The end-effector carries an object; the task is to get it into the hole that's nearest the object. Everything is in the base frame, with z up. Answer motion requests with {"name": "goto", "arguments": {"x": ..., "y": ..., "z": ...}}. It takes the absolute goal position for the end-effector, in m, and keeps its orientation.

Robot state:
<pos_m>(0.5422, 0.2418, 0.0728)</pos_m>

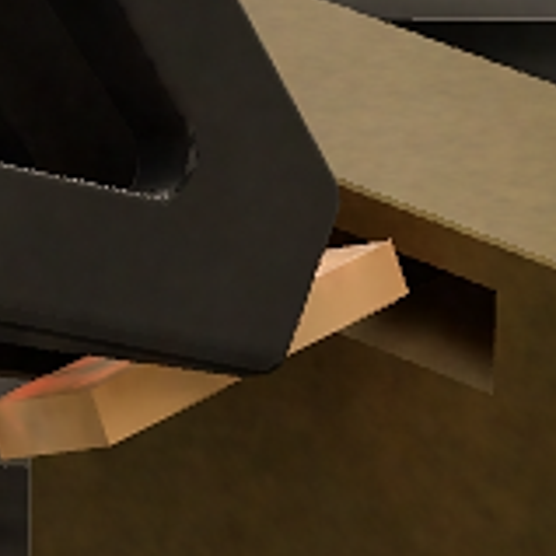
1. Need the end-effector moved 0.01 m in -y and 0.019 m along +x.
{"name": "goto", "arguments": {"x": 0.5612, "y": 0.2318, "z": 0.0728}}
